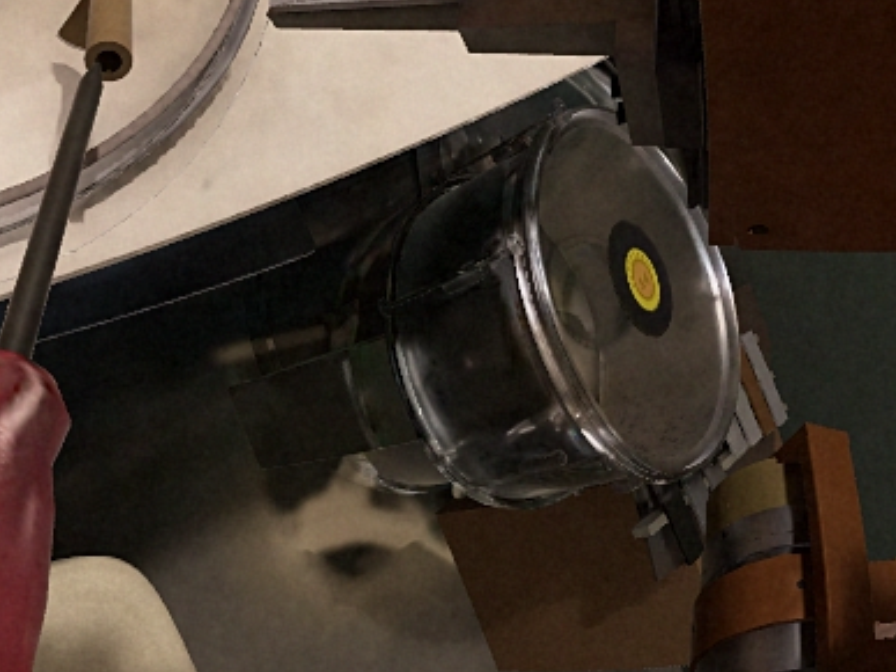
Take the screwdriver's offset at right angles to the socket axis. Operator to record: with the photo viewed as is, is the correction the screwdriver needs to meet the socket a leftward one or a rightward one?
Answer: Rightward
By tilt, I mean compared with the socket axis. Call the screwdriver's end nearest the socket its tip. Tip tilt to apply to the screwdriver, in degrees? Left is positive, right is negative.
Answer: +7°
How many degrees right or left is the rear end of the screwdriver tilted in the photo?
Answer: 7° left.
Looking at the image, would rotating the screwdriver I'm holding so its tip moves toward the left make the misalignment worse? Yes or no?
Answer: No
